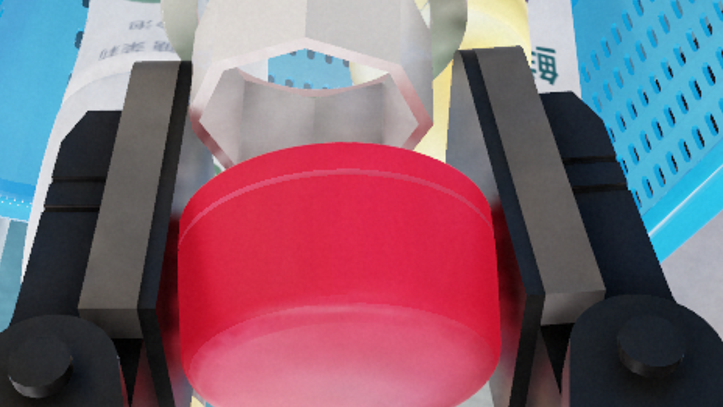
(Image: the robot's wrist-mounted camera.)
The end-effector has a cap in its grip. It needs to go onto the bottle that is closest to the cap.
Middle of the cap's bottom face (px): (334, 232)
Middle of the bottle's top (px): (307, 122)
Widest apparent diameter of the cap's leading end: 312 px
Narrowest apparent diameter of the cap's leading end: 165 px
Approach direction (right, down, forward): [0.05, -0.84, 0.54]
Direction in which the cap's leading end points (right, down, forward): [-0.02, -0.85, 0.53]
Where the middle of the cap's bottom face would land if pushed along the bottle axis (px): (337, 142)
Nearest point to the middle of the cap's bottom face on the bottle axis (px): (302, 213)
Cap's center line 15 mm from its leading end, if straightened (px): (329, 371)

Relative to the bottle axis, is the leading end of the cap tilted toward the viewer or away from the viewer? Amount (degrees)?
Toward, 1°

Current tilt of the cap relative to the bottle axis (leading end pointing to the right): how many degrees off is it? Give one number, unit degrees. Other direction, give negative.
-4

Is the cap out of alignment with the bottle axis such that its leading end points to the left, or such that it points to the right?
Left

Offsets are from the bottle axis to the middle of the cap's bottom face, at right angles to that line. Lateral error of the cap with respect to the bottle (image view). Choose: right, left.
Right

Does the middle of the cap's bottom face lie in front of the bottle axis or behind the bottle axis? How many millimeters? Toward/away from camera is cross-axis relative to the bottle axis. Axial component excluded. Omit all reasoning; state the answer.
Behind, 3.2 mm

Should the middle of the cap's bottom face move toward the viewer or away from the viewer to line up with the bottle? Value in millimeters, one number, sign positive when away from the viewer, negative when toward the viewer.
-3.2
